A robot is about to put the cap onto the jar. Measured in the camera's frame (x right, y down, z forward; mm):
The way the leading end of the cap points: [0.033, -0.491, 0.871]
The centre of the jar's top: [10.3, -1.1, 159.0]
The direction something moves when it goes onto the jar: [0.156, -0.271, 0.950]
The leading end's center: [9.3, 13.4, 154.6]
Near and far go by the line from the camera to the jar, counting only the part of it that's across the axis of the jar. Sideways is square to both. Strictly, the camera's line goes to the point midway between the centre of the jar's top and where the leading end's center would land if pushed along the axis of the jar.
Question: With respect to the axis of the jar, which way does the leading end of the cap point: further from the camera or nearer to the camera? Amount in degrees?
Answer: Nearer, 11 degrees
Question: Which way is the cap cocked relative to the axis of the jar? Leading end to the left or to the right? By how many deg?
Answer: Left, 10 degrees
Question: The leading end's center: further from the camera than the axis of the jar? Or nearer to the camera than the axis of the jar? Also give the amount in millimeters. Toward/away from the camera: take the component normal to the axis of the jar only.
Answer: Further, 12.2 mm
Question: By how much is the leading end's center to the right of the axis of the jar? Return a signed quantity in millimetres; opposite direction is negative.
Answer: +3.7
